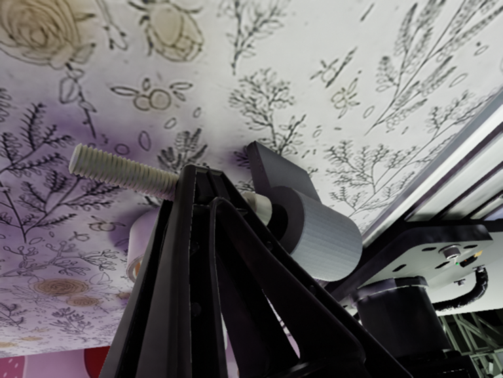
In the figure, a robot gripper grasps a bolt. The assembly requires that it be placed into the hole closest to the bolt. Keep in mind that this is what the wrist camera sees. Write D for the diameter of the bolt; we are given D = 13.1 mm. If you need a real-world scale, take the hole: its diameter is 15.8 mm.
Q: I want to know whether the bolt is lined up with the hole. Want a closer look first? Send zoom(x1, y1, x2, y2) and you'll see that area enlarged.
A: zoom(100, 110, 290, 300)
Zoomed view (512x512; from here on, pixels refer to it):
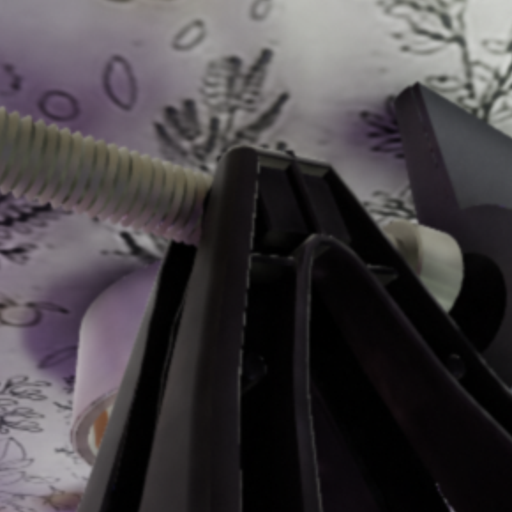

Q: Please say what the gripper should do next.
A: Tilt the bolt's tail end 4° up in the image and 4° closer to the camera, pivoting on its leading end. Move the bolt 2.1 mm down in the image and 2.4 mm closer to the camera. Then guide it straight in.

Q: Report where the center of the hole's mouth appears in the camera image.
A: (461, 307)

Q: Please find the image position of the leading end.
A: (433, 280)

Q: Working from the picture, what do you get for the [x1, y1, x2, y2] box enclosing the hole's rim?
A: [421, 252, 506, 364]

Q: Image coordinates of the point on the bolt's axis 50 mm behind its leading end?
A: (66, 169)

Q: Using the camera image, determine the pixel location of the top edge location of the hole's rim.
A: (481, 253)

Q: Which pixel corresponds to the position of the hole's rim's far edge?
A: (425, 293)

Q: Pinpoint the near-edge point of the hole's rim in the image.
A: (501, 323)

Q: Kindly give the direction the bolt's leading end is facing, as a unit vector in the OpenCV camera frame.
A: [0.77, 0.27, 0.58]

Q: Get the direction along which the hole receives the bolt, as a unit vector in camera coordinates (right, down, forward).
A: [0.71, 0.32, 0.63]

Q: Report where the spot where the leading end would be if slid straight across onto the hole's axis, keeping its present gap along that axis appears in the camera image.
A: (439, 299)
